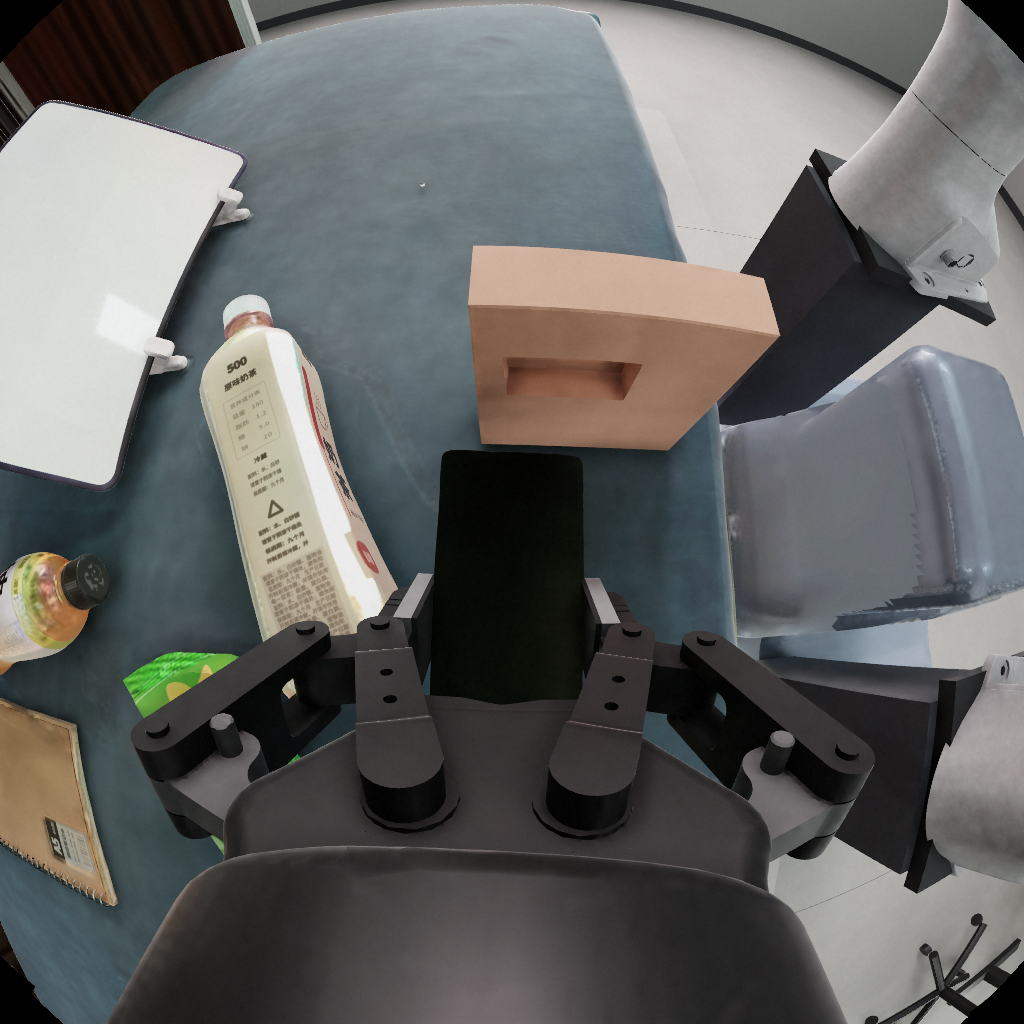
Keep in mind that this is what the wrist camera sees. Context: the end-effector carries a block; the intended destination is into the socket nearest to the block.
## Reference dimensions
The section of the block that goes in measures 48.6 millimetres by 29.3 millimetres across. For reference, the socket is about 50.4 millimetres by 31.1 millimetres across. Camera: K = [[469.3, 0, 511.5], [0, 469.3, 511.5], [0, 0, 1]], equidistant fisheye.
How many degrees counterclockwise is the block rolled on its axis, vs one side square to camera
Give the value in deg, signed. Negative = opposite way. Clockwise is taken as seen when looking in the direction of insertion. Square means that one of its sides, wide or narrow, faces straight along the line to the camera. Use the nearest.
-4
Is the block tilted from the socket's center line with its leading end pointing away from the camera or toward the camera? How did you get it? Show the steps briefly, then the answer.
If it were straight, the block would be seen about 72° from end-on
It's seen about 70° from end-on
Its rear end leans 72 - 70 = 2° toward the camera, so its leading end points away from the camera
So: Away
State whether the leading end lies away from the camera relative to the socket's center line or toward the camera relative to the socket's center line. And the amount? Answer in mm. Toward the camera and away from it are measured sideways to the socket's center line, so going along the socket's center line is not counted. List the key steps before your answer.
Leading end at (510, 465), socket at (568, 379)
Gap along the axis ≈ 32.8 mm
Pushed straight in, it lands at (511, 385)
Its miss has a component of 5.9 px away from the camera
Scale that way ≈ 1.21 px/mm
Offset = 5.9 / 1.21 = 4.9 mm
So: Away, 4.9 mm
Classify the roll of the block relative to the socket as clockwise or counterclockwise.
Clockwise
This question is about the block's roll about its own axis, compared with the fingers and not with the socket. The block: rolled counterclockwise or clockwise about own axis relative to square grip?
Clockwise
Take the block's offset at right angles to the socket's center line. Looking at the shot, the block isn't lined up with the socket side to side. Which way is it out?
Left
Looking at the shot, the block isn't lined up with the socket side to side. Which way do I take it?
Right
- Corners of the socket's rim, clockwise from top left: (502, 356), (643, 364), (623, 400), (502, 395)
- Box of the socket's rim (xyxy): [502, 356, 643, 400]
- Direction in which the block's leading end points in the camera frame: [0.03, -0.97, 0.25]
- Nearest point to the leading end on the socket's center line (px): (570, 461)
